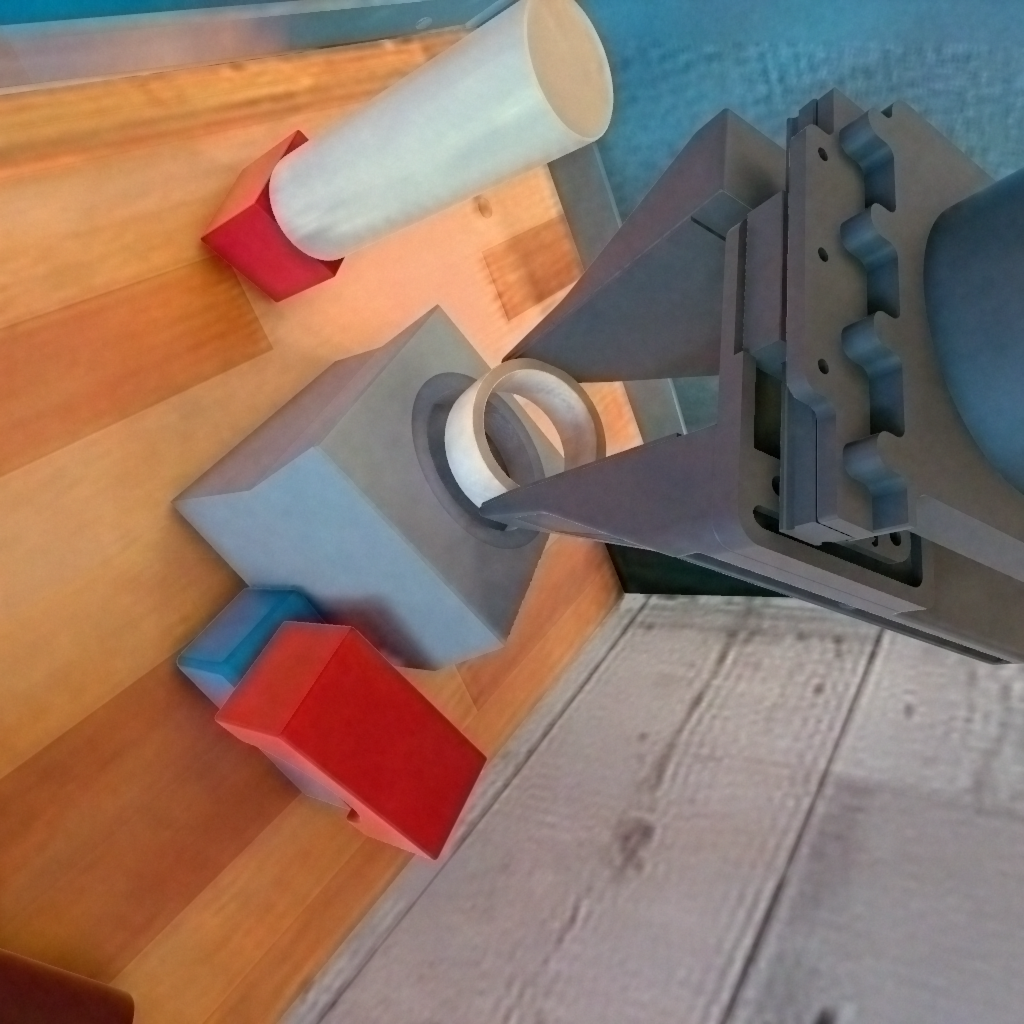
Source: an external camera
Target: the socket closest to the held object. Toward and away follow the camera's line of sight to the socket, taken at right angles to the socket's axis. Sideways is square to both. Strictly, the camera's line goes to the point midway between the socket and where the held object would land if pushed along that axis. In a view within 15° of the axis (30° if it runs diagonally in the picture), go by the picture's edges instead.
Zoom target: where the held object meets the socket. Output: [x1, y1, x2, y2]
[350, 370, 610, 630]
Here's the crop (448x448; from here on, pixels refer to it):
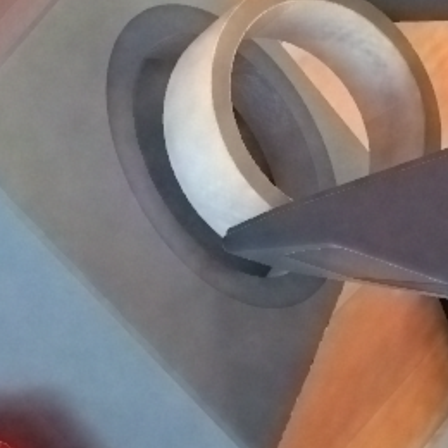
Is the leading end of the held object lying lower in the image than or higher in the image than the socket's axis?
Lower
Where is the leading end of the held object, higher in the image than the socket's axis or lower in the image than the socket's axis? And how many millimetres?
Lower, 1.7 mm
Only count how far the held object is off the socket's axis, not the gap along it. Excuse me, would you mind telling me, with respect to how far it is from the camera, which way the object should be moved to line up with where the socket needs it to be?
Farther from the camera
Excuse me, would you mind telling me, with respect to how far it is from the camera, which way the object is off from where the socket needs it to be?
Too near the camera
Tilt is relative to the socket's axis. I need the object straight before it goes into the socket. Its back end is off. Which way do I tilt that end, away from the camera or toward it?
Away from the camera.
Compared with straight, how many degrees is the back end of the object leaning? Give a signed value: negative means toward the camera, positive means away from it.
-20°
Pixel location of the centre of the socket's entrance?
(232, 152)
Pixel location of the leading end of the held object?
(279, 139)
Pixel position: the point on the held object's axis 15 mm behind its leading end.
(331, 107)
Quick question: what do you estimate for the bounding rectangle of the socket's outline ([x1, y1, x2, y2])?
[132, 33, 319, 277]
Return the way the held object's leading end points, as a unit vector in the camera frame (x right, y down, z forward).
[-0.50, 0.24, 0.83]
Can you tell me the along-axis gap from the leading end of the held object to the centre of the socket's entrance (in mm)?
9.5 mm
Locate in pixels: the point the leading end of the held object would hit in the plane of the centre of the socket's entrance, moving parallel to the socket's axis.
(235, 163)
